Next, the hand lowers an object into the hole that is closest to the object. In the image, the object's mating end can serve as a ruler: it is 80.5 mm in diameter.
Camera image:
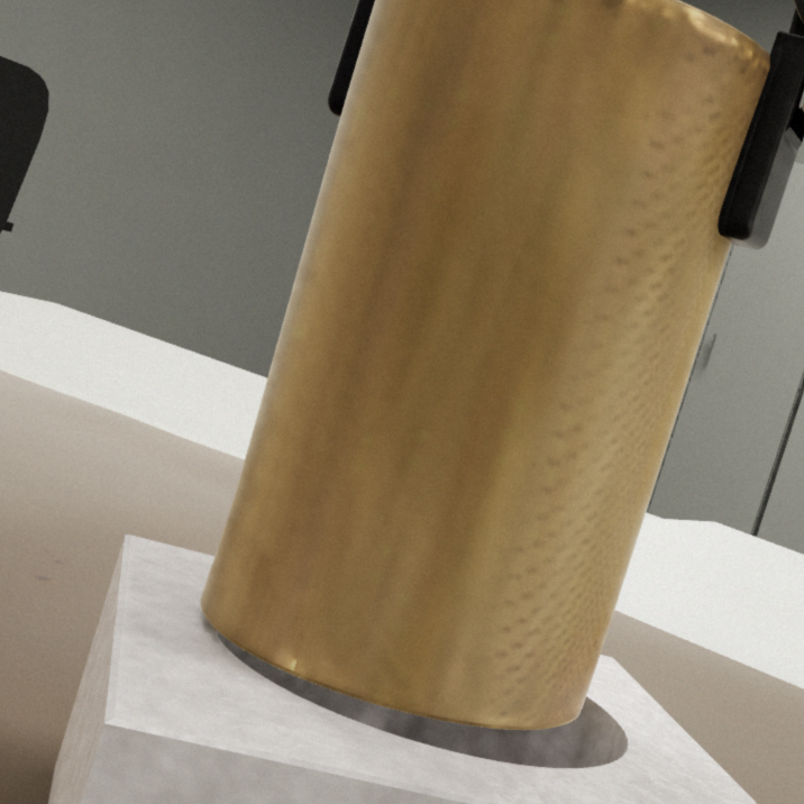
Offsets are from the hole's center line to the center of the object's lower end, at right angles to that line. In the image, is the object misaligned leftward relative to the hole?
Yes
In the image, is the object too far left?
Yes
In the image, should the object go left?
No
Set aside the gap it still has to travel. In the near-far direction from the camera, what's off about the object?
It's too far from the camera.
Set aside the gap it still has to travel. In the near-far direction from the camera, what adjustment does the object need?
Move it nearer the camera.
